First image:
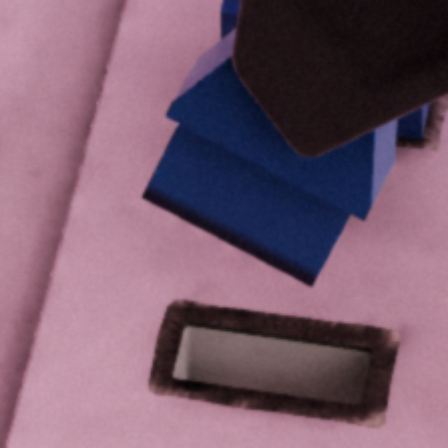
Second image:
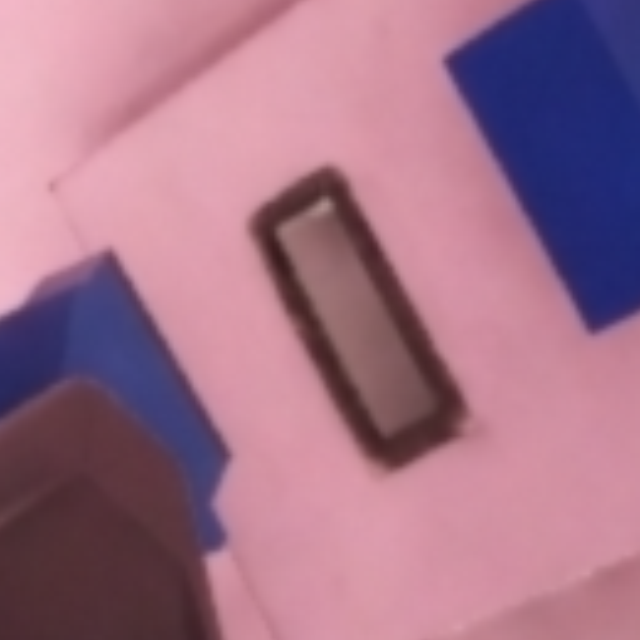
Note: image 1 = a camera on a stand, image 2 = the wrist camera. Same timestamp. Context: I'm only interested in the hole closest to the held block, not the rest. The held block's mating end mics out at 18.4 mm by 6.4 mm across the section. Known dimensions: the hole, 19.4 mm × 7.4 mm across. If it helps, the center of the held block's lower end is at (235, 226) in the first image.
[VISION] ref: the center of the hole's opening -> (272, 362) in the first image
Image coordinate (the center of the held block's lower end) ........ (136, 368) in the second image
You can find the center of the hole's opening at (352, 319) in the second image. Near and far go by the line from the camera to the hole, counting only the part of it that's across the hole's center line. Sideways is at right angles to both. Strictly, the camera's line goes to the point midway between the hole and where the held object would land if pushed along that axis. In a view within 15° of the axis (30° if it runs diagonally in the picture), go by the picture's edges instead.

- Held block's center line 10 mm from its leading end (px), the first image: (275, 148)
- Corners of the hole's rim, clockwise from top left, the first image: (184, 320), (373, 347), (361, 406), (170, 378)
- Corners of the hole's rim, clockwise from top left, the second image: (268, 231), (326, 194), (441, 411), (378, 444)
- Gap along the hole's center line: 23.2 mm
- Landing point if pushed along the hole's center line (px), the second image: (323, 292)
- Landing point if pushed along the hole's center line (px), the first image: (238, 369)

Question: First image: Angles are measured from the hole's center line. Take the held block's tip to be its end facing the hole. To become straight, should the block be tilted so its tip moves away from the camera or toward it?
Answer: It should be tilted so its tip moves away from the camera.

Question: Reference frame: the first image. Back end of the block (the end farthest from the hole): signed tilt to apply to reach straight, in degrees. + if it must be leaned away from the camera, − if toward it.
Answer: -14°

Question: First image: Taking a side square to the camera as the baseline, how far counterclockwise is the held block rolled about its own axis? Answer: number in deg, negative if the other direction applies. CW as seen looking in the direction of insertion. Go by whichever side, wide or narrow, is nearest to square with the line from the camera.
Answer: -1

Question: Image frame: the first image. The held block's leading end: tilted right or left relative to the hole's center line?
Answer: Left

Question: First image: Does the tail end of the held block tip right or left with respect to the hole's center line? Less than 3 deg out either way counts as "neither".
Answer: Right

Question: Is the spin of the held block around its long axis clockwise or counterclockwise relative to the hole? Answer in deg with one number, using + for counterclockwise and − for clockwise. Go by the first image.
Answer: -9

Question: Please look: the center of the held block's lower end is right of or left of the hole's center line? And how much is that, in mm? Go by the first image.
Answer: Left, 3.3 mm

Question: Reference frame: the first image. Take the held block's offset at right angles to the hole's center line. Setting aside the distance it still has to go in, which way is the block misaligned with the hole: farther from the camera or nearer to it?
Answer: Nearer

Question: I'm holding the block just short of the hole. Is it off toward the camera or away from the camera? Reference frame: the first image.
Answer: It's off toward the camera.
